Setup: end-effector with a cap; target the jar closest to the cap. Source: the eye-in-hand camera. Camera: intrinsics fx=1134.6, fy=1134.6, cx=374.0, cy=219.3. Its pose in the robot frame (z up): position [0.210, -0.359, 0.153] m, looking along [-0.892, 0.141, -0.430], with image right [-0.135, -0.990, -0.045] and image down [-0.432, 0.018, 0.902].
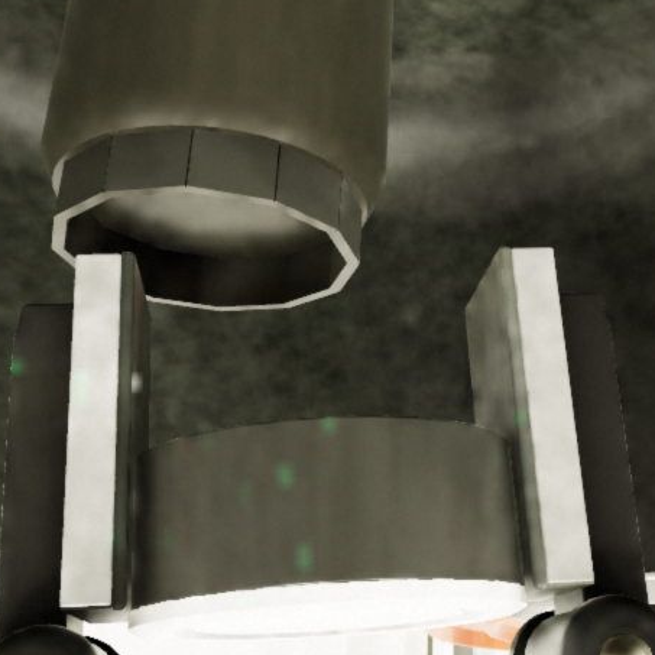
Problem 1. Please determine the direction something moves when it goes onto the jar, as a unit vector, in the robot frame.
[0.00, 0.00, -1.00]
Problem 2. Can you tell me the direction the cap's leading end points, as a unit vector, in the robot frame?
[0.05, 0.10, -0.99]
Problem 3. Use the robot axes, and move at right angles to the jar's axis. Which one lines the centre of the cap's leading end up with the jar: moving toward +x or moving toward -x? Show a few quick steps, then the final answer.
Move to the right ≈ -15.1 mm, along [-0.25, -0.97, 0.00]
Move away from the viewer ≈ -1.0 mm, along [-0.97, 0.25, 0.00]
x: -15.1 × -0.25 + -1.0 × -0.97 = 4.7 mm
=> +x
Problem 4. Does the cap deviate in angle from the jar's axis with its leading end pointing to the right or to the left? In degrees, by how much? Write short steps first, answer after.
Leading end at (321, 461)
10 mm back along its center line: (326, 555)
If it were straight, that would be at (315, 555)
The difference has a component of 10.7 px to the right
At about 9.43 px/mm, that's 10.7 / 9.43 = 1.1 mm
Its rear end leans asin(1.1 / 10) = 6° that way, so its leading end points to the left
=> 6 degrees left
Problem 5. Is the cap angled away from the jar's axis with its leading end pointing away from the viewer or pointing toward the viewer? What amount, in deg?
1 degree toward
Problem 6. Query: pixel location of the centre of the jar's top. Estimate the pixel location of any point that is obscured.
(205, 256)
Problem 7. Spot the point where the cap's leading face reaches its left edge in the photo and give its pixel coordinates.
(129, 469)
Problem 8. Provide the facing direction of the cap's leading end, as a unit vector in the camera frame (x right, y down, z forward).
[-0.07, -0.92, 0.40]
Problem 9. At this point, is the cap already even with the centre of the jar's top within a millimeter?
no
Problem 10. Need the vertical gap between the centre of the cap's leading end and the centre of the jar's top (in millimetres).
22.7
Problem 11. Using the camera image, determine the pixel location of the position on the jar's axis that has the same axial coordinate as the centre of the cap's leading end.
(182, 449)
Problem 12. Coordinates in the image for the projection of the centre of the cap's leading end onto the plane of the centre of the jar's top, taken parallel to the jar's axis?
(334, 270)
